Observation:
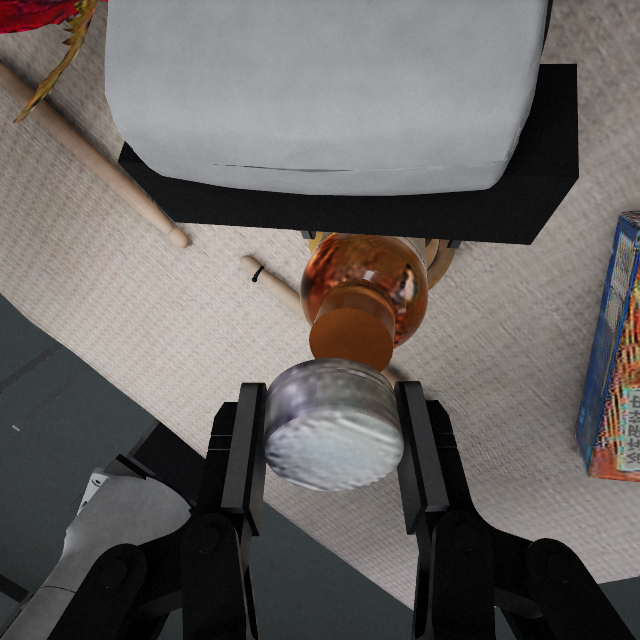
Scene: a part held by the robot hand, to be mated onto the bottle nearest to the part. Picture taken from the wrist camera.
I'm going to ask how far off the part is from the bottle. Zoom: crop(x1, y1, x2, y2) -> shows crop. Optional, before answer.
crop(180, 230, 460, 510)
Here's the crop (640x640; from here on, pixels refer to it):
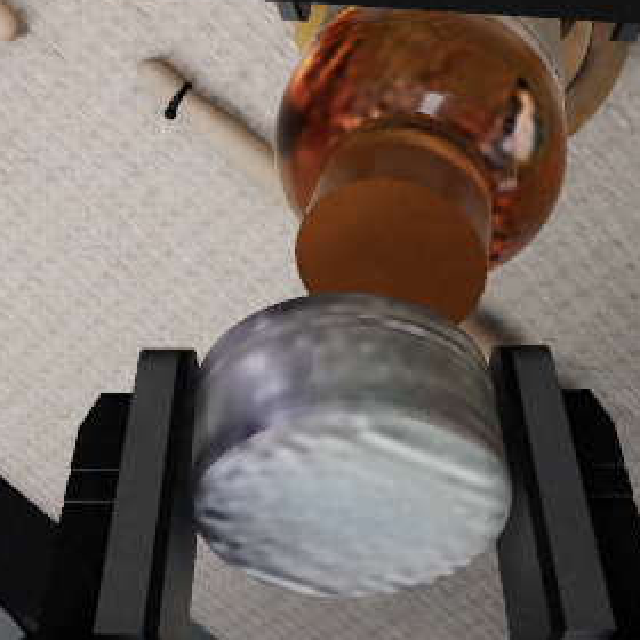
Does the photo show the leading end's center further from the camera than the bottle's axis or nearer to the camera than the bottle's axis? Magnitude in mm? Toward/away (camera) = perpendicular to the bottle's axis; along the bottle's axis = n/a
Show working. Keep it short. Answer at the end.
Leading end at x=343, y=397, bottle at x=388, y=264
Gap along the axis ≈ 38.7 mm
Pushed straight on, it lands at x=389, y=247
Its miss has a component of 16.1 px nearer to the camera
Scale that way ≈ 4.74 px/mm
Offset = 16.1 / 4.74 = 3.4 mm
Answer: nearer, 3.4 mm
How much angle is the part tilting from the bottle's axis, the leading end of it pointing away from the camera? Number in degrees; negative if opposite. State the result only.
-5
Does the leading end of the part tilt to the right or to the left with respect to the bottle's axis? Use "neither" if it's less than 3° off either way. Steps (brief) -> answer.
Leading end at x=343, y=397
10 mm back along its center line: x=345, y=457
If it were straight, that would be at x=327, y=449
The difference has a component of 19.6 px to the right
At about 7.76 px/mm, that's 19.6 / 7.76 = 2.5 mm
Its rear end leans asin(2.5 / 10) = 14° that way, so its leading end points to the left
Answer: left
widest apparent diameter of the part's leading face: 297 px
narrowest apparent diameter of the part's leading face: 194 px
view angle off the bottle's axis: 35°
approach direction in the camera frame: [0.23, -0.50, 0.84]
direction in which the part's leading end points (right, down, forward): [-0.01, -0.62, 0.78]
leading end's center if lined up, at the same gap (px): x=343, y=416
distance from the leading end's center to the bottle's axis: 3.5 mm
